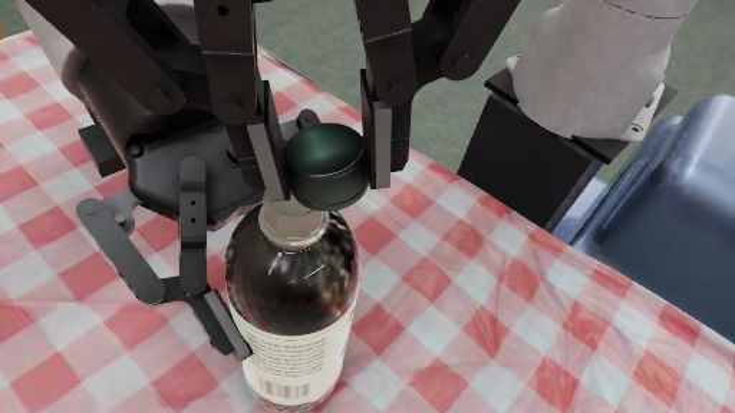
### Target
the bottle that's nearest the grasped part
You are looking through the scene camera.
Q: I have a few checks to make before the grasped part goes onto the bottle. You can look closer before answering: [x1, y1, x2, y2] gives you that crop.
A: [200, 40, 440, 280]
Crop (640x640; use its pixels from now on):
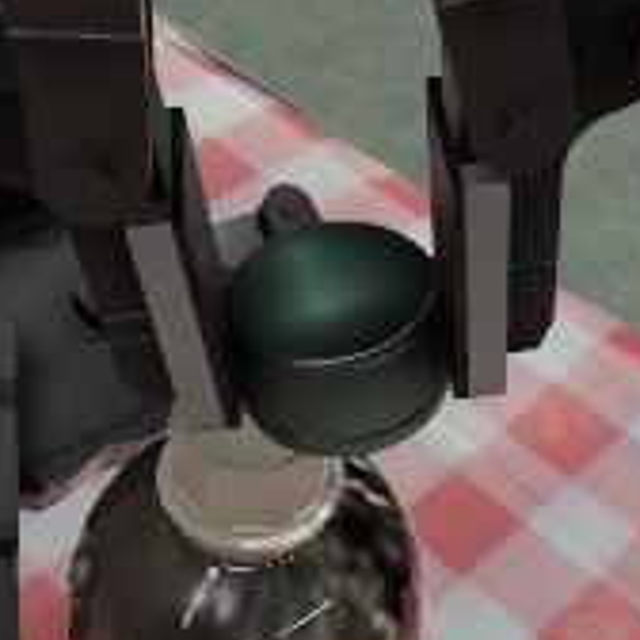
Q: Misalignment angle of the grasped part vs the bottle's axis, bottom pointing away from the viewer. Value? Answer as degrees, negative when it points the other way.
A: -2
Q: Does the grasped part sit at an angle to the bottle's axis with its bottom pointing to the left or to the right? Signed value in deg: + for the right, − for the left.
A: +10
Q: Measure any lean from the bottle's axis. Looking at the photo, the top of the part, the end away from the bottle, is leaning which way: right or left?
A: left
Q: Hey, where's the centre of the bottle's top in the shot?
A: [253, 409]
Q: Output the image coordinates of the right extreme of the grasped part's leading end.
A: [450, 373]
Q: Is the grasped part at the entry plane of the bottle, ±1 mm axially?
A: no
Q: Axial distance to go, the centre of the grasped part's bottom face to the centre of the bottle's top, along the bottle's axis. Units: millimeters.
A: 8.3 mm
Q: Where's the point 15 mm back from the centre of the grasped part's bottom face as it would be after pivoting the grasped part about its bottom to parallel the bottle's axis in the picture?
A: [353, 302]
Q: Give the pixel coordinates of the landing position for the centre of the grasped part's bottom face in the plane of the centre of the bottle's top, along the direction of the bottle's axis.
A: [341, 416]
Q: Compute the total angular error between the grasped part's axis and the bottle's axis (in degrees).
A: 10 degrees
